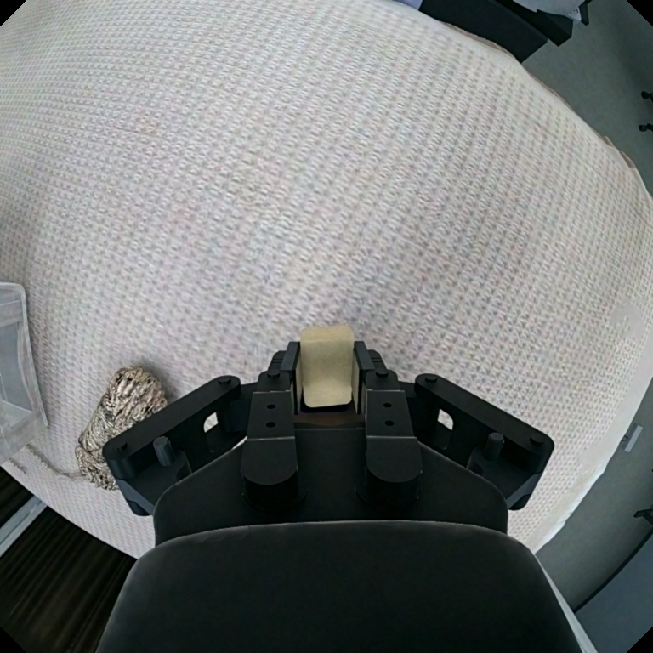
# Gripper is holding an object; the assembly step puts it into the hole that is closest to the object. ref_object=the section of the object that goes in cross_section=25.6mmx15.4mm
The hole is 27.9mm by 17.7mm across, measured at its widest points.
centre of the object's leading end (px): (327, 397)
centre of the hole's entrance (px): (324, 400)
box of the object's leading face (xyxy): [303, 387, 350, 408]
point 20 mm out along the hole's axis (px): (323, 373)
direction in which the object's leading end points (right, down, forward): [0.00, 0.87, 0.49]
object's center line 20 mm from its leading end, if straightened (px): (326, 369)
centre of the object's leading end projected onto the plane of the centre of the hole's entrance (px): (327, 400)

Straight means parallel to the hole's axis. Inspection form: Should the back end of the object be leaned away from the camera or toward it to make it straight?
The back end should be leaned 2° toward the camera.

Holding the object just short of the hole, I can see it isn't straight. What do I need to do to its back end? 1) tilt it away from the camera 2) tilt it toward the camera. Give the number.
2

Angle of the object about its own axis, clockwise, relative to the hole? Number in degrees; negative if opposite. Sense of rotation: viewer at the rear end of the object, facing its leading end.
-5

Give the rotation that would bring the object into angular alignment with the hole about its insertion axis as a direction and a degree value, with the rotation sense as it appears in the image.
clockwise 5 deg

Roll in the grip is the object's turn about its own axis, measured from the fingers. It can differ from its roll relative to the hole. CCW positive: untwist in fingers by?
-7°

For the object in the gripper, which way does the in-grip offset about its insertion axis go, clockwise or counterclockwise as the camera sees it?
counterclockwise

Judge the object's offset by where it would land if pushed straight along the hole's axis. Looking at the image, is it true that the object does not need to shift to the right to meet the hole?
Yes

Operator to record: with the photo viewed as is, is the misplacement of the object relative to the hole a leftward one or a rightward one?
Rightward

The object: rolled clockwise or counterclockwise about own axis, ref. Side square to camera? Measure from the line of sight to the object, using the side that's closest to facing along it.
counterclockwise
